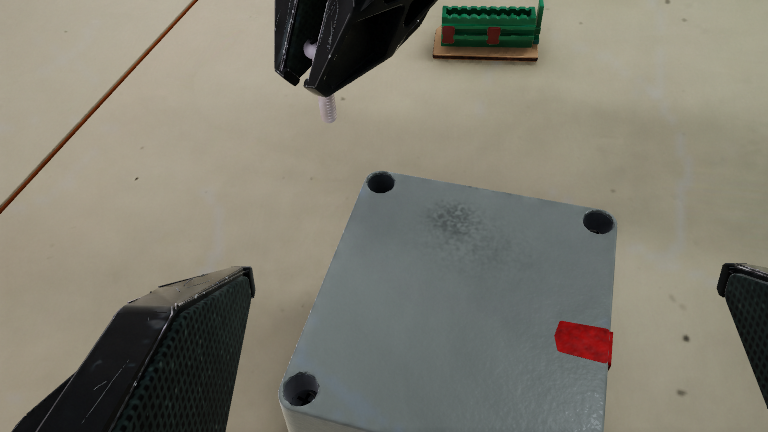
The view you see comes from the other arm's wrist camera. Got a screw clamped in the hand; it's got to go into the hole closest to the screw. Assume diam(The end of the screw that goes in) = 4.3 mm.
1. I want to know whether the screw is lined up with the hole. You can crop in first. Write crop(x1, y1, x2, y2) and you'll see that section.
crop(210, 20, 470, 280)
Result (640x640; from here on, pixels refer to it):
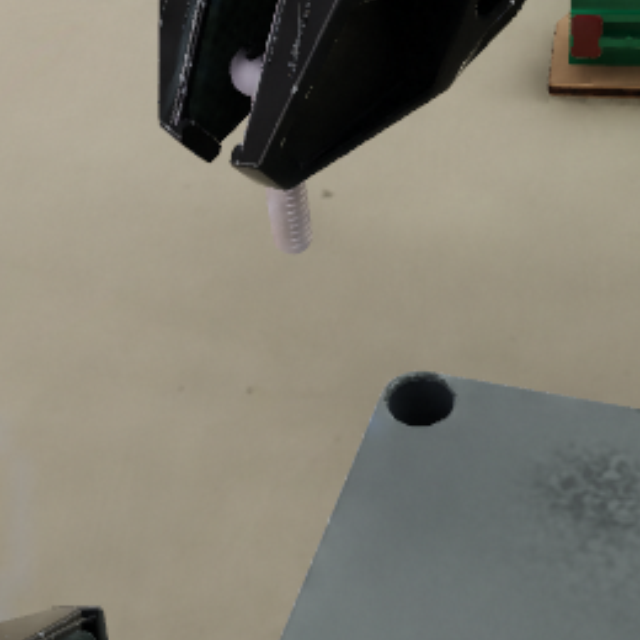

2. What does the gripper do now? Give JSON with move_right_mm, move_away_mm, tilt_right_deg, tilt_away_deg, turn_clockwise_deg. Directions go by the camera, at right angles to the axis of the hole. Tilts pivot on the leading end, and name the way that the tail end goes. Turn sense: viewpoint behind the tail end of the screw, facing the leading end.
{"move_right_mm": 12.4, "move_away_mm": 2.6, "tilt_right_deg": 0, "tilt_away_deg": -1, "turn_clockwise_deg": 0}
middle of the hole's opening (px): (420, 400)
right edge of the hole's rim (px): (454, 396)
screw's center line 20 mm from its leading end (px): (270, 84)
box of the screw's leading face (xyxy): [274, 231, 313, 257]
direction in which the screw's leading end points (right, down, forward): [0.04, 0.65, 0.76]
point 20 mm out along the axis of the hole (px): (412, 278)
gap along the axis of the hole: 29.1 mm
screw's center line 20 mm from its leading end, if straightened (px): (270, 86)
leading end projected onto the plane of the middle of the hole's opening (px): (320, 426)
